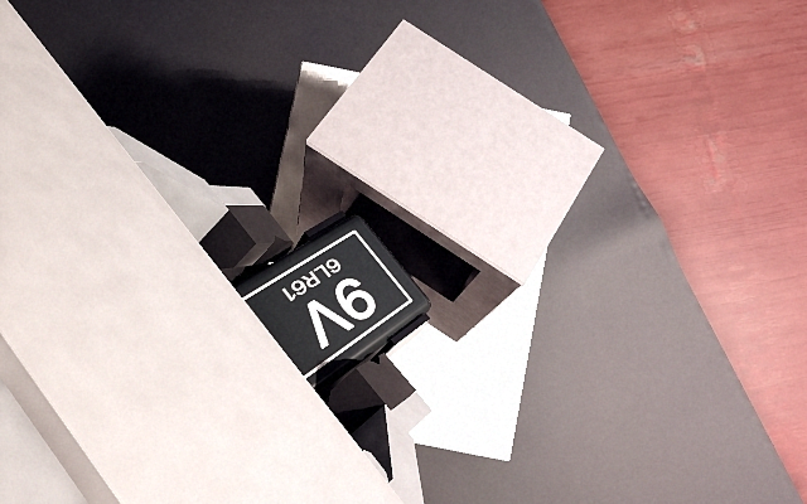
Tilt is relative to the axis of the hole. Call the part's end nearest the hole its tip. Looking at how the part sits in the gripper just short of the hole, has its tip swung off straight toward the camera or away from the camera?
Its tip has swung 13.6° away from the camera.

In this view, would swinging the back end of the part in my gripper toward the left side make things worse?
Yes

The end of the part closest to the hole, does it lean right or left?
It leans right.

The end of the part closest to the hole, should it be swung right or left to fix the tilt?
It should be swung left.

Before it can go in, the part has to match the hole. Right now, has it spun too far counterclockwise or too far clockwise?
clockwise

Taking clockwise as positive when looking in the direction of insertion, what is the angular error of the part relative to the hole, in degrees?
2.2°

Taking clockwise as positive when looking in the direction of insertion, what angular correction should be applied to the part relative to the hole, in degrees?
-2.2°
